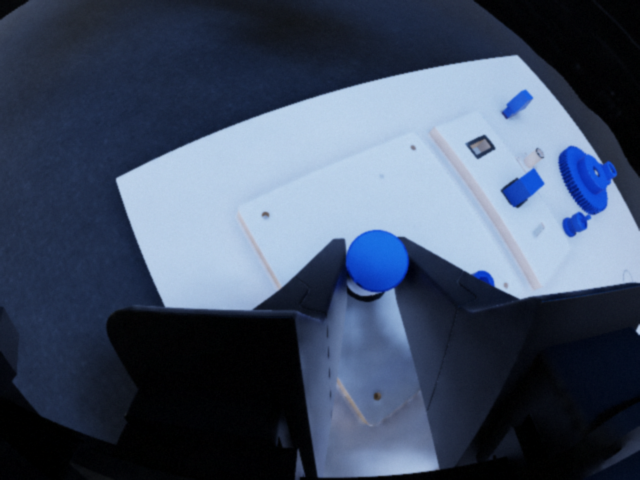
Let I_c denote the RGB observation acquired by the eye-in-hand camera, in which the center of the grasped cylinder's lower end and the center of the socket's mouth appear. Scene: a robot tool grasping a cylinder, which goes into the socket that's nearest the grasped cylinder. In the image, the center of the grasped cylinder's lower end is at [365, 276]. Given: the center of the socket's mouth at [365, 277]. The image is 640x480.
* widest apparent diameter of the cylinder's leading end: 40 px
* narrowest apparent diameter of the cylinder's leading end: 39 px
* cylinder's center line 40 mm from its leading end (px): [373, 264]
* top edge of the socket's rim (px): [364, 257]
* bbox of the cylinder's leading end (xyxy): [345, 256, 384, 295]
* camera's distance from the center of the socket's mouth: 13.9 cm
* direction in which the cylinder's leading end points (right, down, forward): [0.08, 0.19, 0.98]
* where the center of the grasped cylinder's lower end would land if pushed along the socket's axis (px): [359, 279]

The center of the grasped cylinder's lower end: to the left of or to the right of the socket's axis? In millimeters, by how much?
left, 2.7 mm

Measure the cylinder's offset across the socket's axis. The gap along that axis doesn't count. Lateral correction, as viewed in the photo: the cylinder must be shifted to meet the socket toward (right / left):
Right

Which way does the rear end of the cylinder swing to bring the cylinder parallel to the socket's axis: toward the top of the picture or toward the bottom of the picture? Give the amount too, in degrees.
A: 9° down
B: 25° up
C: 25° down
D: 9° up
D

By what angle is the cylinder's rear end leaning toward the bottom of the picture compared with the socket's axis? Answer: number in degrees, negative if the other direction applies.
9

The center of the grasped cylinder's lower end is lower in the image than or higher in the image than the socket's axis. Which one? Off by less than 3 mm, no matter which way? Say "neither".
neither
